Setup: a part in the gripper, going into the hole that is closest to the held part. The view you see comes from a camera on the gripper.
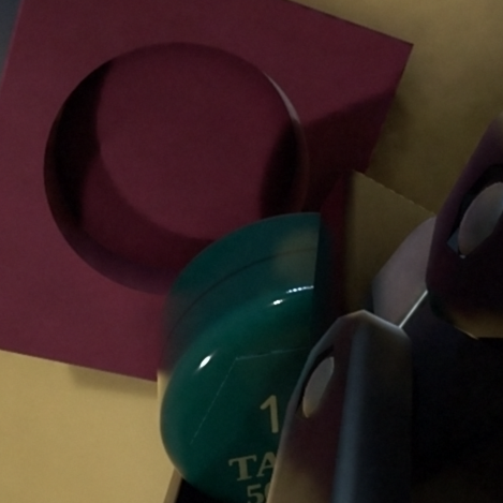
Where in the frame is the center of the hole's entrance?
(180, 174)
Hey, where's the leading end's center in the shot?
(289, 321)
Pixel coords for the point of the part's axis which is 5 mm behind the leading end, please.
(297, 345)
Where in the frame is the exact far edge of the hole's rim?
(212, 290)
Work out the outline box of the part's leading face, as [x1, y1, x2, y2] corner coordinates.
[156, 209, 415, 415]
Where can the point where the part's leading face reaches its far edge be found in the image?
(310, 408)
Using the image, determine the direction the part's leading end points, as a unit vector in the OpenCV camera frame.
[-0.19, -0.46, 0.87]
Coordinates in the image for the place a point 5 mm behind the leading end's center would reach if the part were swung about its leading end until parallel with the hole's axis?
(296, 338)
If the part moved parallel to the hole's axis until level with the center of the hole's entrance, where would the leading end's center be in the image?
(274, 279)
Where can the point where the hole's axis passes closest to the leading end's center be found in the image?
(183, 203)
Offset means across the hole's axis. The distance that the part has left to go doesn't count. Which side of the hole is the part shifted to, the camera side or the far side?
The far side, 22 mm.
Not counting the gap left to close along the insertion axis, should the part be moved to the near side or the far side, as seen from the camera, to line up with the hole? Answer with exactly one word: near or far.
near
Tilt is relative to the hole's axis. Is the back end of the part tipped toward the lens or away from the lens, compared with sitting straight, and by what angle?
Away from the lens, 14°
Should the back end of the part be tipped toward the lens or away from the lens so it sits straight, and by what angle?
Toward the lens, 14°
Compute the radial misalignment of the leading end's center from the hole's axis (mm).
25
